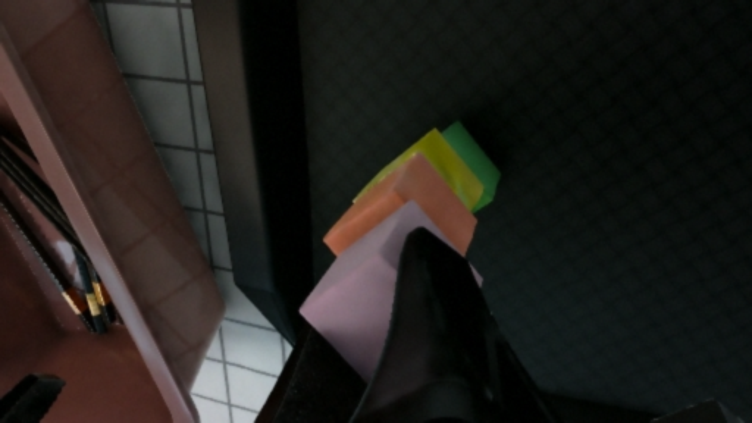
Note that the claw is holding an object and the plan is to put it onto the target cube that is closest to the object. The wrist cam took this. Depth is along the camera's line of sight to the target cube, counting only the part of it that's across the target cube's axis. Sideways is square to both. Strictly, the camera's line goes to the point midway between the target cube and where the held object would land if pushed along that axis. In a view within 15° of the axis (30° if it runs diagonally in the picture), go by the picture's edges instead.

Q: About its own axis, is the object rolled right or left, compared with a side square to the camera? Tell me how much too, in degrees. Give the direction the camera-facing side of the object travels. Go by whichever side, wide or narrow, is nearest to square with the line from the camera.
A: 24.9° right
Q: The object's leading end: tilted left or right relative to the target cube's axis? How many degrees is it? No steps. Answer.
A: 0.9° left
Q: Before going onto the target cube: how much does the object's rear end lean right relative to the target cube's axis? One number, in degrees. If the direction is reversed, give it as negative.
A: 0.9
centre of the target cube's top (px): (388, 254)
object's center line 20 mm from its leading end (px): (392, 300)
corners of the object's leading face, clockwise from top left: (339, 253), (412, 197), (484, 278), (406, 325)
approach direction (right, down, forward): [0.32, -0.41, 0.86]
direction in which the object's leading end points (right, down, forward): [0.30, -0.42, 0.86]
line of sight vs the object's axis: 34.1°
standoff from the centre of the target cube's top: 2.6 mm
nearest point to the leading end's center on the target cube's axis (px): (386, 258)
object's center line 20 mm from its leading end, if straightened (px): (391, 299)
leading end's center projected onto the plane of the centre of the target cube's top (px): (411, 261)
